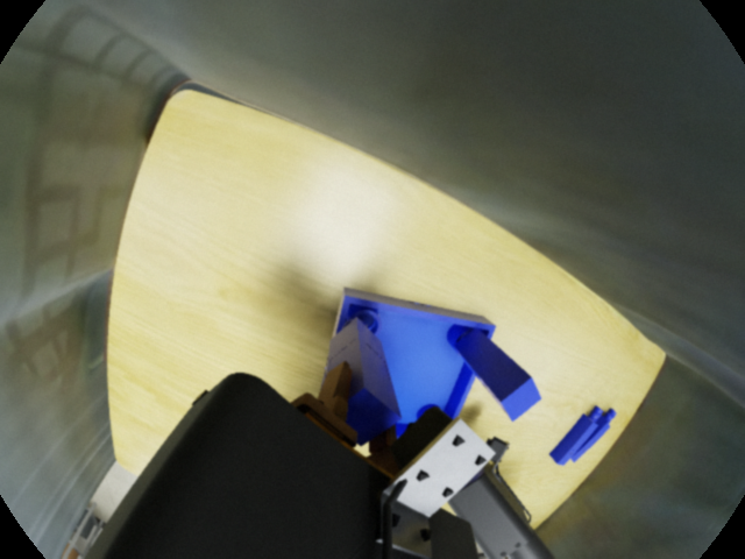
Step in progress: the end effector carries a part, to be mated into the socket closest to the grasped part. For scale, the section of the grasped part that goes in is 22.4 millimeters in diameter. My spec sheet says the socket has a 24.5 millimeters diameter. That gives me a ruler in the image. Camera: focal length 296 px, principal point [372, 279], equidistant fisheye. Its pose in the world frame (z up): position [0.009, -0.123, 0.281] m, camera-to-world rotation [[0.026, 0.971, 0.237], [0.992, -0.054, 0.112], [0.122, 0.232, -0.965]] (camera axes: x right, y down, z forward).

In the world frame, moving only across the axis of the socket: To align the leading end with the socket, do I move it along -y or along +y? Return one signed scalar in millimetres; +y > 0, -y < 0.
+10
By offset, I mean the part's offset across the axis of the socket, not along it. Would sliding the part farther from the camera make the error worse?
No
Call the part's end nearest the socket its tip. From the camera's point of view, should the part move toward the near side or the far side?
Toward the far side.
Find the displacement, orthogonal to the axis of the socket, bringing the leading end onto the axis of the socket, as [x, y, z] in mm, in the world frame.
[1.2, 10.0, 0.0]
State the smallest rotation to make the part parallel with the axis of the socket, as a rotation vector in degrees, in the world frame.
[-2, 0, 0]
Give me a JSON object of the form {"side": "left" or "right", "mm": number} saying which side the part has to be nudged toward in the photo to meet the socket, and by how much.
{"side": "right", "mm": 10}
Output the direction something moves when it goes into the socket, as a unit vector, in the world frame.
[0.00, 0.00, -1.00]
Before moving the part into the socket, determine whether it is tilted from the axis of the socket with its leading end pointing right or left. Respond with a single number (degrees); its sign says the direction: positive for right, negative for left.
+2
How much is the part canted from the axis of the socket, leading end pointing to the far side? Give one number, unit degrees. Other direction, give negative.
0
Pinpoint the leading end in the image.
[354, 328]
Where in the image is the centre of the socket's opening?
[365, 325]
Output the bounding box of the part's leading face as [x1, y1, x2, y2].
[343, 318, 365, 339]
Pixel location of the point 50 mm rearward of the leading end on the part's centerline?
[356, 355]
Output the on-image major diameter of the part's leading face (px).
23 px
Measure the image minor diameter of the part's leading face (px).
21 px
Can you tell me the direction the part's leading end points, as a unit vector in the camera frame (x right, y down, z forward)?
[-0.09, -0.23, 0.97]
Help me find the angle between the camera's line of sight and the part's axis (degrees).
23°
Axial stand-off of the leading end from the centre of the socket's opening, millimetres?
Unclear at this size: probably 0 to 13 mm. A closer look would settle it.
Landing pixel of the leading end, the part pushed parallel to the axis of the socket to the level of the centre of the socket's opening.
[354, 325]
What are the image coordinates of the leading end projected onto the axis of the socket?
[365, 329]
